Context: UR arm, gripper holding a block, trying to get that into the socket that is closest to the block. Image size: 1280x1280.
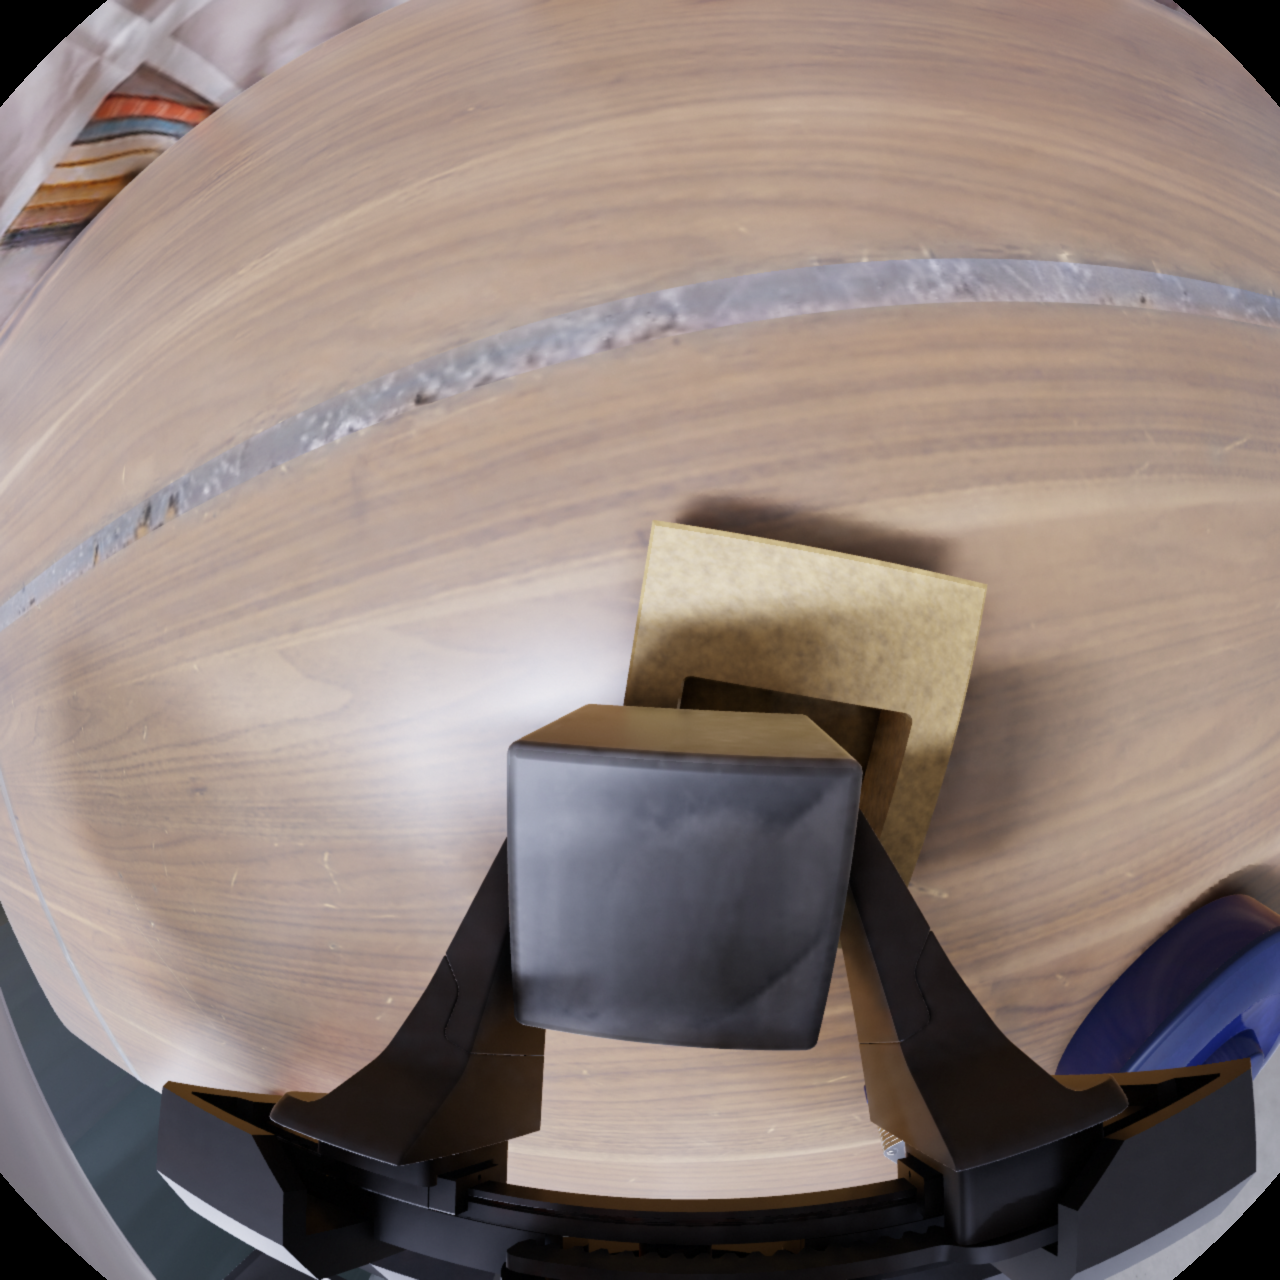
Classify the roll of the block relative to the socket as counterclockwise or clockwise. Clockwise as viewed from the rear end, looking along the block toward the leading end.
counterclockwise
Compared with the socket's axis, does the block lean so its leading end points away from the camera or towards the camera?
away
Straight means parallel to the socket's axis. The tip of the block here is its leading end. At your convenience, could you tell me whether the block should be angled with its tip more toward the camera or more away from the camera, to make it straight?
Toward
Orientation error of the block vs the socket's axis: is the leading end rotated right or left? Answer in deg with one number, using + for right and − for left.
-1
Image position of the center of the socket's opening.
(776, 807)
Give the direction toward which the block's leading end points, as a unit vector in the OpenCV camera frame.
[0.13, -0.01, 0.99]
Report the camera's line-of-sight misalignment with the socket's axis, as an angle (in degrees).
24°
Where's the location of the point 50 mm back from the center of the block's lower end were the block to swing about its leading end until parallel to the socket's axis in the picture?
(672, 939)
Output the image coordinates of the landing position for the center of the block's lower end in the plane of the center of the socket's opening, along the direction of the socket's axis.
(690, 811)
